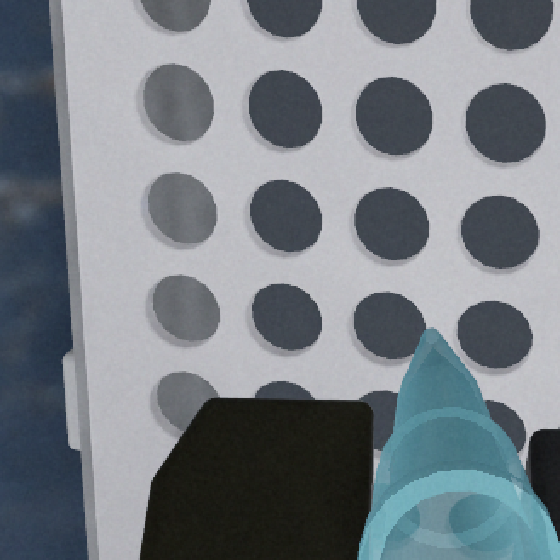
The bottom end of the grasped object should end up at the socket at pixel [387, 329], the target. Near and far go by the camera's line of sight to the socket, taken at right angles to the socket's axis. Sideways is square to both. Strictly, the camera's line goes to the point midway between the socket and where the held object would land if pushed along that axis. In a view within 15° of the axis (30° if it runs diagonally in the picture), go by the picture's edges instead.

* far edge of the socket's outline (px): (370, 361)
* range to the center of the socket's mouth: 13.3 cm
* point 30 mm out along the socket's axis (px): (313, 457)
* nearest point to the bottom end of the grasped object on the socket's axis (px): (381, 339)
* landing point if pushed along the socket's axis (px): (435, 325)
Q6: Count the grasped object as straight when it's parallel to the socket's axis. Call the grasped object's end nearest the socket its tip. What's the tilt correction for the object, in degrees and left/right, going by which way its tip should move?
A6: 4° right
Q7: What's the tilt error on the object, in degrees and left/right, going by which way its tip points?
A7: 4° left
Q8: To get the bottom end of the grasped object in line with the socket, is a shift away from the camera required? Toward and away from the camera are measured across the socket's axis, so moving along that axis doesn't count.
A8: yes
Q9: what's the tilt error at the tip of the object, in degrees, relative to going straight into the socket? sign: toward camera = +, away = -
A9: -15°
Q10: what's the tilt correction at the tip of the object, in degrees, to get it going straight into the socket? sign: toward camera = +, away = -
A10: +15°
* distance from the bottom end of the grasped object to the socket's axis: 5.0 mm
